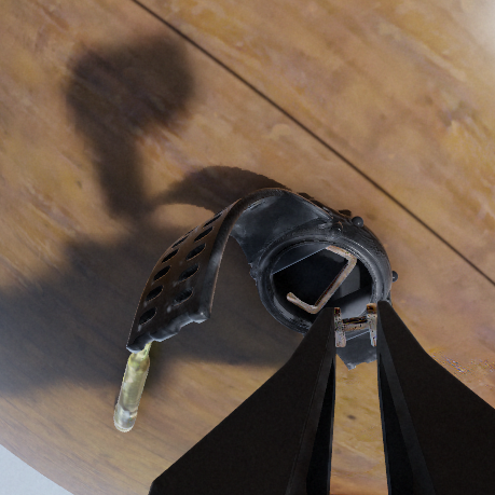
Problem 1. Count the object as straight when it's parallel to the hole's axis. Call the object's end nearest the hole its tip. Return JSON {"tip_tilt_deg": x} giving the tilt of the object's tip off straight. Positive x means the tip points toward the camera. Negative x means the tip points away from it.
{"tip_tilt_deg": -8}
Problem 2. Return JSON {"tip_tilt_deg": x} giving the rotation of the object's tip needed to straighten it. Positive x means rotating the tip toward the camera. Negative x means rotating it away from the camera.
{"tip_tilt_deg": 8}
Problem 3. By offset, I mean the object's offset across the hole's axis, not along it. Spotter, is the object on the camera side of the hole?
Yes
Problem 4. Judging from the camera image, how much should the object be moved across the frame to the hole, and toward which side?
12.4 mm toward the left
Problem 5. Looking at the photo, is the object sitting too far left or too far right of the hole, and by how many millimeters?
Too far right, 12.4 mm
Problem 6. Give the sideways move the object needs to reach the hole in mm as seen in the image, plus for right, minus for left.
-12.4 mm
